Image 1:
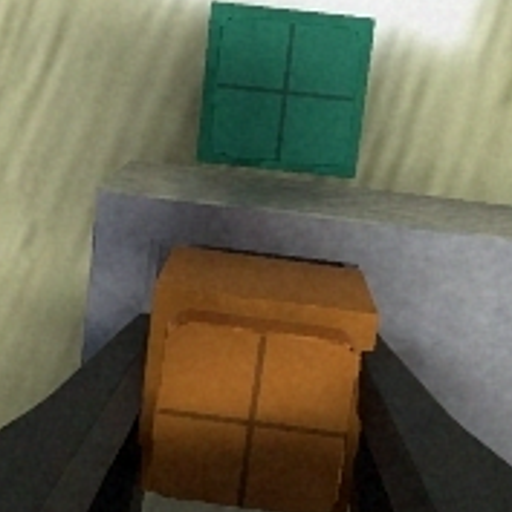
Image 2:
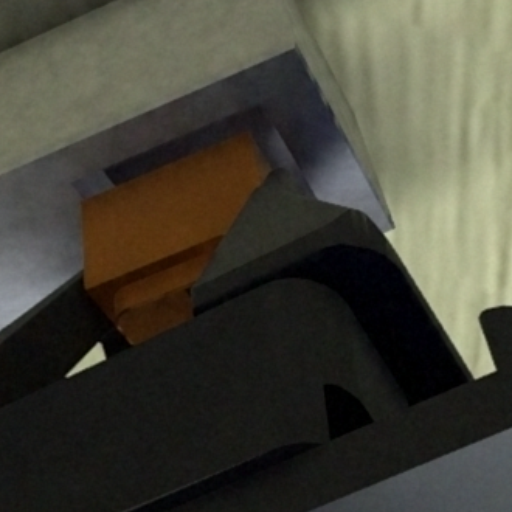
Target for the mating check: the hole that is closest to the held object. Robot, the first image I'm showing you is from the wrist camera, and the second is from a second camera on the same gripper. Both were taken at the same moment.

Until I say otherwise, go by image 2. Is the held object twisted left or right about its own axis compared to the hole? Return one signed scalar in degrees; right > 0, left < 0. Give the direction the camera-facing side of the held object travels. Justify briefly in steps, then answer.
Across its leading end, its midline runs from (121, 255) to (283, 189)
Matched to the hole, that would run from (122, 255) to (283, 188)
So it's rolled about 0°
Answer: 0

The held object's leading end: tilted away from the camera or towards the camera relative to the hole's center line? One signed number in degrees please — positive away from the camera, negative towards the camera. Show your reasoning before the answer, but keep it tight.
If it were straight, the held object would be seen about 49° from end-on
It's seen about 48° from end-on
Its back end leans 49 - 48 = 1° towards the camera, so its leading end points away from the camera
Answer: 1

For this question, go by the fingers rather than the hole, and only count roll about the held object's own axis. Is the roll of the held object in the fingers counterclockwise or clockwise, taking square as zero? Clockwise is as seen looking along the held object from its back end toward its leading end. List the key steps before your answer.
Across its leading end, its midline runs from (121, 255) to (283, 189)
Square in the fingers, that would run from (125, 259) to (280, 184)
So it's rolled about 5° clockwise
Answer: Clockwise

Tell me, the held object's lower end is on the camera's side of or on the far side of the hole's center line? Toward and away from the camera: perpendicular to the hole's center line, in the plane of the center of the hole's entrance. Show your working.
Image 2: leading end at (201, 222), hole at (206, 205)
Image 1: leading end at (255, 346), hole at (242, 350)
Let g be the gap along the axis, d the offset away from image 2's camera, and s the offset to the right in image 2
s ≈ -1.5 mm
In image 2 it looks 2.8 mm out along the axis: 0.75 g + 0.66 d = 2.8
In image 1 it looks -0.8 mm out along the axis: 0.4 g - 0.86 d - 0.33 s = -0.8
Solving: g = 1.7 mm, d = 2.3 mm
Answer: Far side

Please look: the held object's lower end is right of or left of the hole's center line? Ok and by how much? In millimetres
1.5 mm left

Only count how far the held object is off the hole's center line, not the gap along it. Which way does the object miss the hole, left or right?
left
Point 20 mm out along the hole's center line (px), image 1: (238, 408)
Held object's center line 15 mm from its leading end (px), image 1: (253, 390)
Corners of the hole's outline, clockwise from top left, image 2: (69, 182), (259, 102), (333, 226), (160, 294)
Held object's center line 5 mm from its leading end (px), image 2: (205, 243)
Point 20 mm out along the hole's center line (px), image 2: (223, 297)
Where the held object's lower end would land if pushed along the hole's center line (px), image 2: (200, 215)
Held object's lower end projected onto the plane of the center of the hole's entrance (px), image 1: (255, 342)

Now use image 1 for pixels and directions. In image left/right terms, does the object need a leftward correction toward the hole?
Yes

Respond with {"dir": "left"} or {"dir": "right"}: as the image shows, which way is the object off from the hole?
{"dir": "right"}

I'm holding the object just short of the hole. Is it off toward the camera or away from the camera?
It's off toward the camera.

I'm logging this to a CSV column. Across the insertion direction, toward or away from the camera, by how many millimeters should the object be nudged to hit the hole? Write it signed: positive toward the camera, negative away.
-1.6
